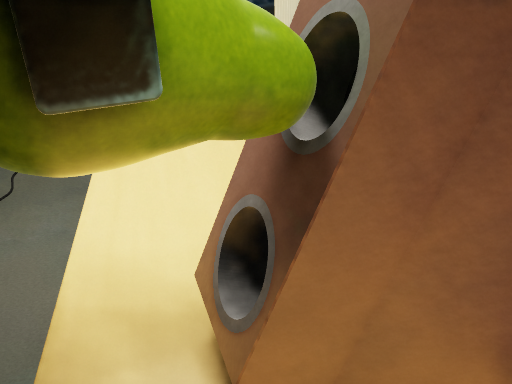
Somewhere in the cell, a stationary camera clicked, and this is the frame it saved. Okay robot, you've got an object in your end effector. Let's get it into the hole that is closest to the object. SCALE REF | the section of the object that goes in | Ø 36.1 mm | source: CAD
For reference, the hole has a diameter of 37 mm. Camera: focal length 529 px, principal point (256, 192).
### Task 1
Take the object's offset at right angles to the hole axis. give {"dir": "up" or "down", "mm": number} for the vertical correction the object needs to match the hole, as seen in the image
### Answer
{"dir": "up", "mm": 5}

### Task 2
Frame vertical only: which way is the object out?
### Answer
Toward the bottom

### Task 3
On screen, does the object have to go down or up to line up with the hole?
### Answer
Up

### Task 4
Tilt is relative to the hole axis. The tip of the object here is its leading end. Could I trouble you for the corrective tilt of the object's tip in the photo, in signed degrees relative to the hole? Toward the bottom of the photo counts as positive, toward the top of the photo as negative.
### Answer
+3°

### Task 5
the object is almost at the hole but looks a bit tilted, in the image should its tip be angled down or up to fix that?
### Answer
its tip should be angled down.

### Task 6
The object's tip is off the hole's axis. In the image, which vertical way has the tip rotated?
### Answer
Up
